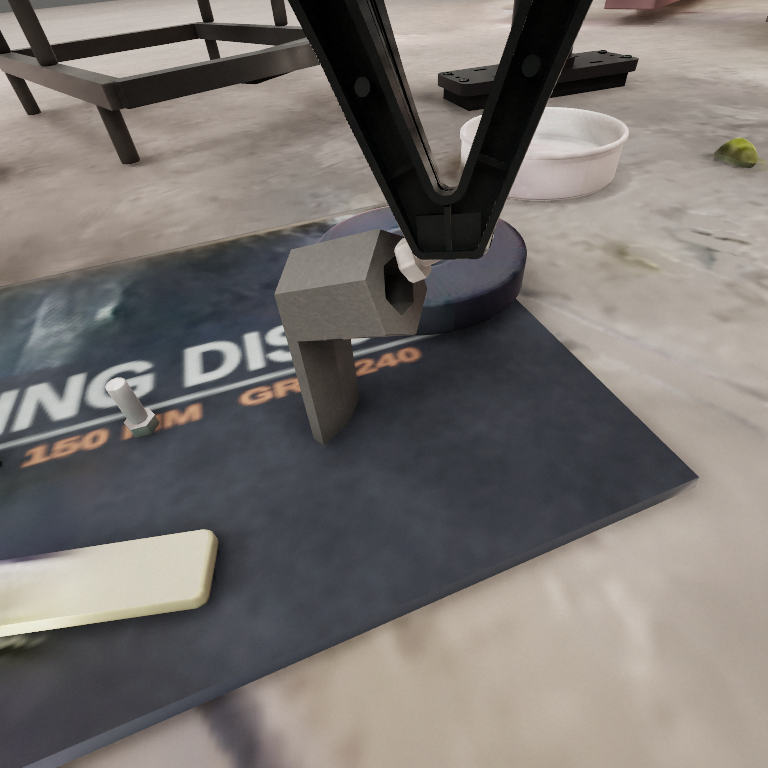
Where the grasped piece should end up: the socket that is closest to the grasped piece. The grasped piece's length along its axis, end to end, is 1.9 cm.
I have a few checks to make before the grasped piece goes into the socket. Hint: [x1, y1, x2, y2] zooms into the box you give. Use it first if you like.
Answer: [300, 200, 480, 380]
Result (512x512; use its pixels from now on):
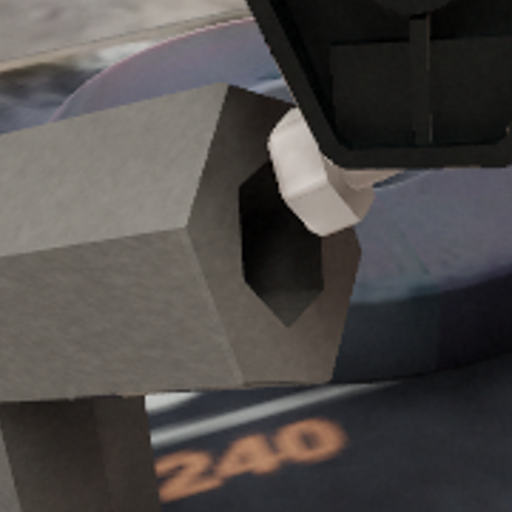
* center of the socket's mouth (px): (282, 241)
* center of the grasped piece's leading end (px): (297, 177)
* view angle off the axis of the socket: 58°
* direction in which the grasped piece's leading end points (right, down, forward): [-0.84, 0.24, 0.49]
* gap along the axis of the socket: 3.9 mm
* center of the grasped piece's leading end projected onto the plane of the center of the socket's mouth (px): (255, 185)
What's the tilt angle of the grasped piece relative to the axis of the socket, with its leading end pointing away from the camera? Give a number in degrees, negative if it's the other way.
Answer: -8
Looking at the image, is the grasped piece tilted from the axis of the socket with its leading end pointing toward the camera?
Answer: yes
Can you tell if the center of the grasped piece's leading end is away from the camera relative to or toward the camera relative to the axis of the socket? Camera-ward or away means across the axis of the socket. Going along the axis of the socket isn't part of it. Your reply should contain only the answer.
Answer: toward
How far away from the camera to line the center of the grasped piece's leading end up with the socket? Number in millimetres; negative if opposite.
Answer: 2.8
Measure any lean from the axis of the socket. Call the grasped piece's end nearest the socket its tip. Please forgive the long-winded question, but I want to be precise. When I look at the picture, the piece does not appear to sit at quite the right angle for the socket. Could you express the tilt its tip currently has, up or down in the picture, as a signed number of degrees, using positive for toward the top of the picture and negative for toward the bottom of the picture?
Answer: -12°
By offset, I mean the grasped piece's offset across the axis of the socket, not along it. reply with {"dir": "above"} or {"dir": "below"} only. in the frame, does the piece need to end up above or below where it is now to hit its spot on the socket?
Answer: {"dir": "below"}
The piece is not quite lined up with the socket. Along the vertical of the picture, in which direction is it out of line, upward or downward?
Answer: Upward
